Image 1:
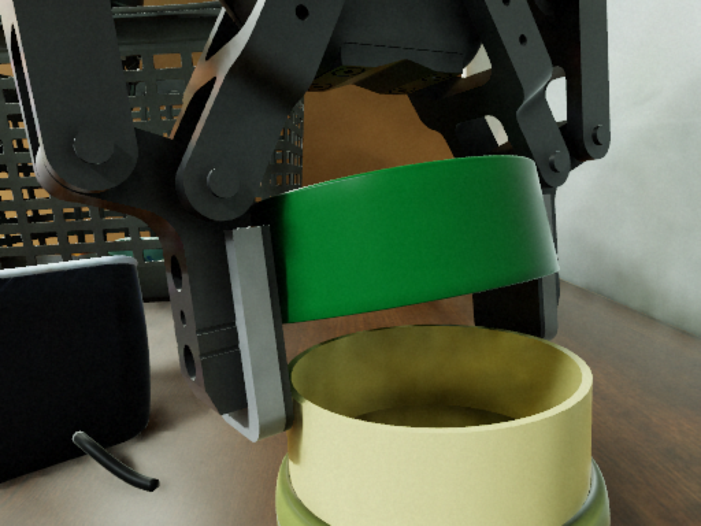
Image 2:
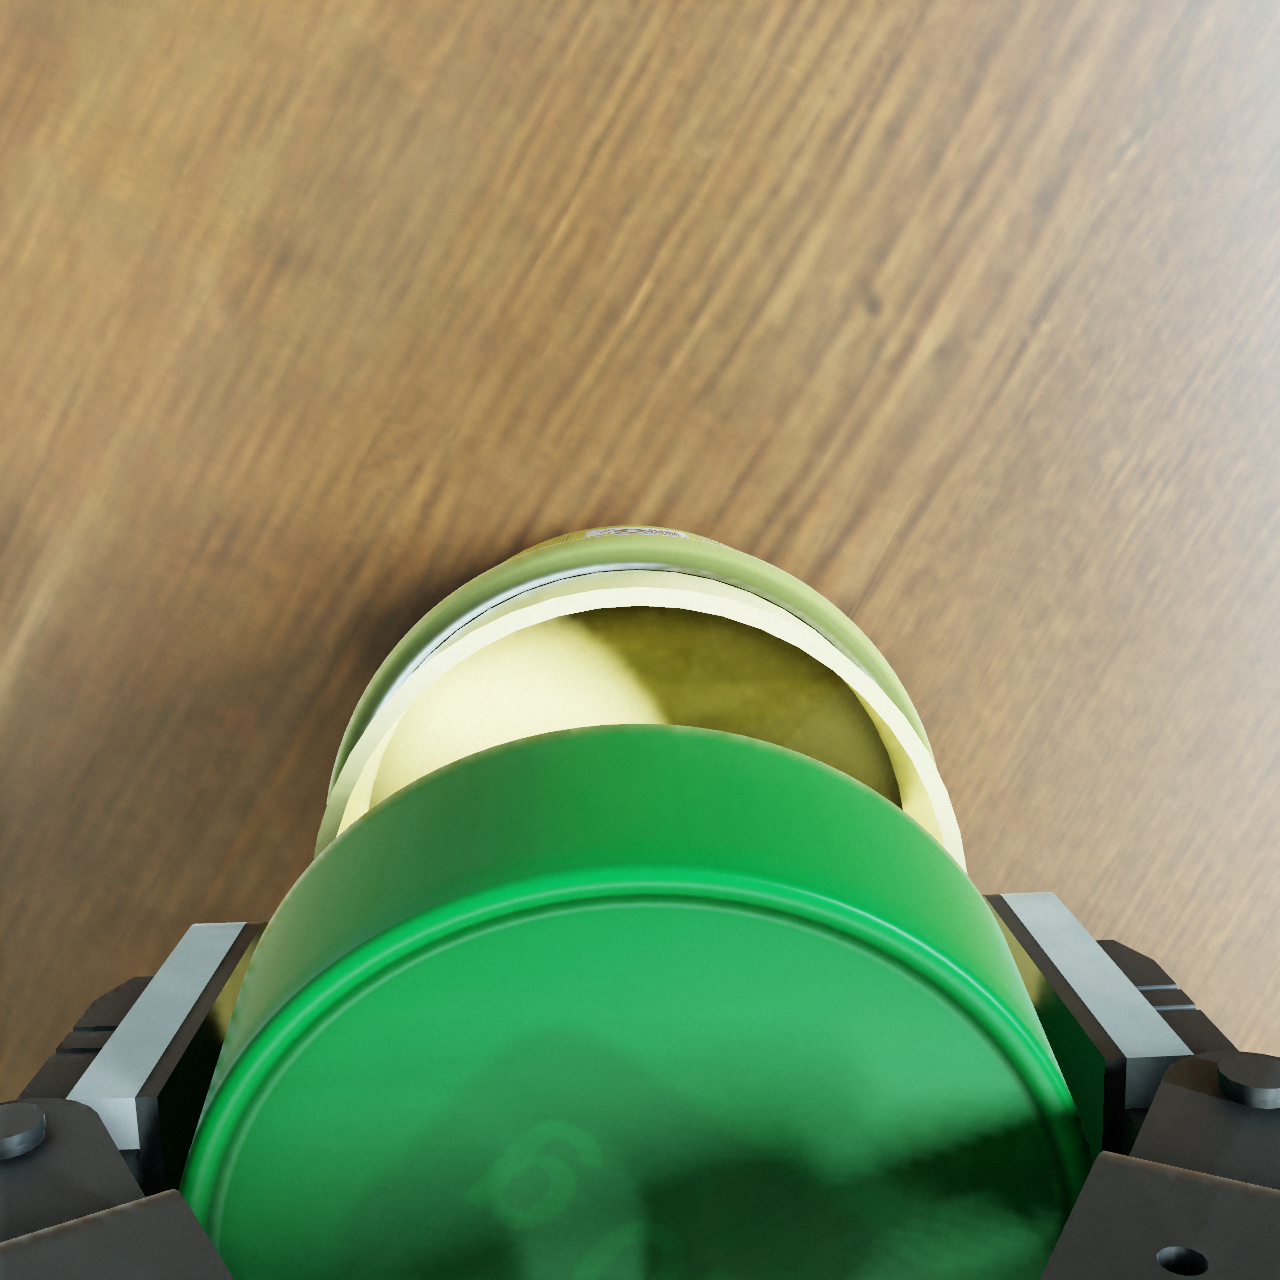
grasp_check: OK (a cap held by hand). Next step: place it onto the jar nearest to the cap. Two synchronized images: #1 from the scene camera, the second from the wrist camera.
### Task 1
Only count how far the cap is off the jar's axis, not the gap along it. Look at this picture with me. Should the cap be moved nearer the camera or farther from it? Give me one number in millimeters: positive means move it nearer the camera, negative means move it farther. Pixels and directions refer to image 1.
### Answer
+9.7 mm

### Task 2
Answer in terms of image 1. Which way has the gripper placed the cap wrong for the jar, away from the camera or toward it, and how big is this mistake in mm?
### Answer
Away from the camera, 9.7 mm.

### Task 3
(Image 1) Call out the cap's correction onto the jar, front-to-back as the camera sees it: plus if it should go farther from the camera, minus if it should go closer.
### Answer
-9.7 mm

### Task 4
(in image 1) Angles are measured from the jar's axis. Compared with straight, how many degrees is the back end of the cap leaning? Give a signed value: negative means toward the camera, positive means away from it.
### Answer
+9°

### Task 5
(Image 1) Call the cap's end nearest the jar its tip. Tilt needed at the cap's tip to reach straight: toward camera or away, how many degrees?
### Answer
Away, 9°

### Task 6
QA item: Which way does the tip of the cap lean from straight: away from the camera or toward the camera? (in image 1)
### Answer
The tip leans 9° toward the camera.

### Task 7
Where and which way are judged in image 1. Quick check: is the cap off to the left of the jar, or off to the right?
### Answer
It's off to the left.

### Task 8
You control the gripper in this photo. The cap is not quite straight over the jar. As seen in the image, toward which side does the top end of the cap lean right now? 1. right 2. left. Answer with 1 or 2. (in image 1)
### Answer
2
